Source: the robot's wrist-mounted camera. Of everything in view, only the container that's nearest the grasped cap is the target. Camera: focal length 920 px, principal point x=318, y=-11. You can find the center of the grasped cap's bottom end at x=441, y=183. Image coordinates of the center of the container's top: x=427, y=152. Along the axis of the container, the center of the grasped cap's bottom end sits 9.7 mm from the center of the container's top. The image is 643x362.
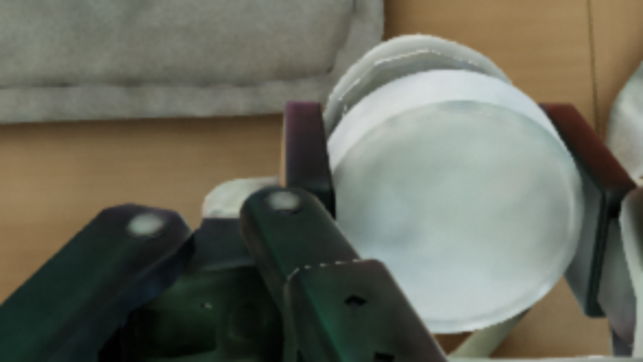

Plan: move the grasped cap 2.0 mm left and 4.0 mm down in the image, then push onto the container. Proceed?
Not yet. That move goes the wrong way. Tilt the grasped cap's tail end 6.2° left and 20.2° up in the image, pivoting on its leading end. Shift the grasped cap 2.0 mm left and 4.0 mm up in the image. Then slide it straight on.
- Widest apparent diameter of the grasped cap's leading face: 249 px
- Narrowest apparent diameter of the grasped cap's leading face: 217 px
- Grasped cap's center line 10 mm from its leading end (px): x=452, y=215
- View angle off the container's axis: 8.0°
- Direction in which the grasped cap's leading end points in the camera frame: [-0.04, -0.31, 0.95]
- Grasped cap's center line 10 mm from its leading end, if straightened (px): x=445, y=194
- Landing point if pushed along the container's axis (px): x=438, y=174
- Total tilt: 21.2°
